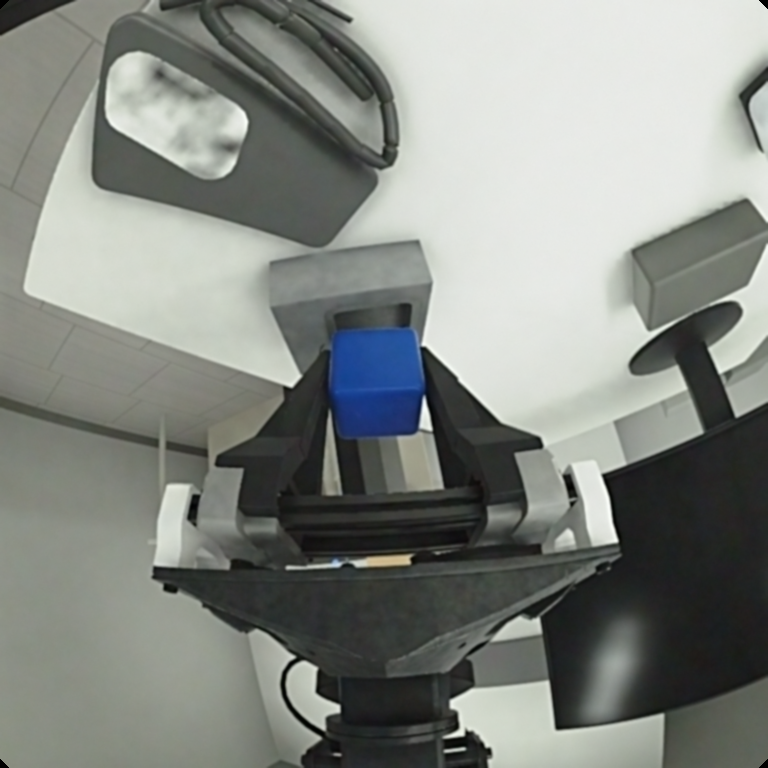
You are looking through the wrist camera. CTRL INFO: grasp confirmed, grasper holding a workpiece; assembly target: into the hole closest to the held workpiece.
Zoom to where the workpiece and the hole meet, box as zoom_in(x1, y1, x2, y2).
zoom_in(250, 240, 490, 480)
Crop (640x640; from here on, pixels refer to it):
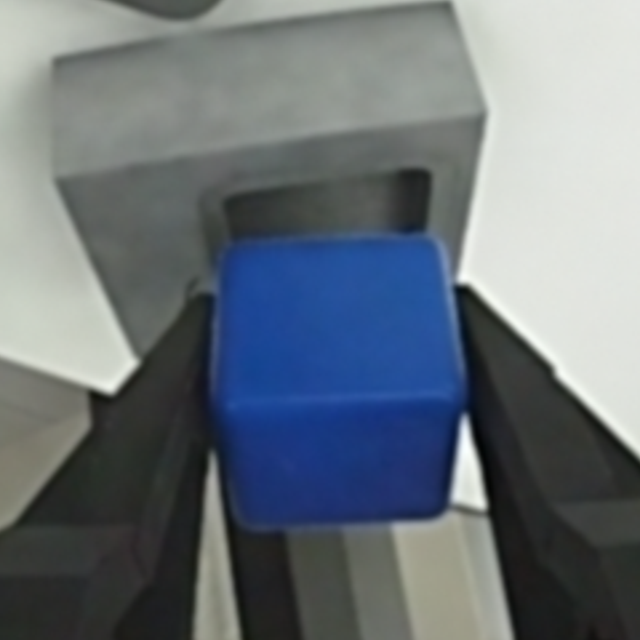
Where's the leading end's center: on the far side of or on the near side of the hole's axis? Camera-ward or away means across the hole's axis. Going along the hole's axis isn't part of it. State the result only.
near side
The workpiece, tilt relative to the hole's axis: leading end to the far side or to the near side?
far side
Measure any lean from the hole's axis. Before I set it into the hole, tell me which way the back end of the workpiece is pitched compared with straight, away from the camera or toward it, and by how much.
Toward the camera by 15.7°
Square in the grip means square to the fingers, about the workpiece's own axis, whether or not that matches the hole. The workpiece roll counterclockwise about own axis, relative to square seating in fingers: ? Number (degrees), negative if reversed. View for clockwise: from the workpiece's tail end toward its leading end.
-1.9
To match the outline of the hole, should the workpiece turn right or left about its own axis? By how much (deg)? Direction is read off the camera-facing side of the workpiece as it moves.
left, 1.4 degrees
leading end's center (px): (333, 305)
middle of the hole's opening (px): (329, 237)
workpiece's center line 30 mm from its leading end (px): (339, 430)
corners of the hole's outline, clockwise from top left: (217, 196), (434, 164), (422, 273), (239, 301)
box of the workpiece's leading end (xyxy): [223, 227, 437, 372]
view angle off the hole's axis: 58.1 degrees
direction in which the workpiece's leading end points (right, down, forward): [-0.05, -0.78, 0.63]
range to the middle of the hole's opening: 20.5 cm
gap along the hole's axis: 18.1 mm
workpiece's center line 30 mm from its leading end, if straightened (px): (360, 448)
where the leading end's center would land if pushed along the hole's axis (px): (318, 227)
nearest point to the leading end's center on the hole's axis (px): (343, 313)
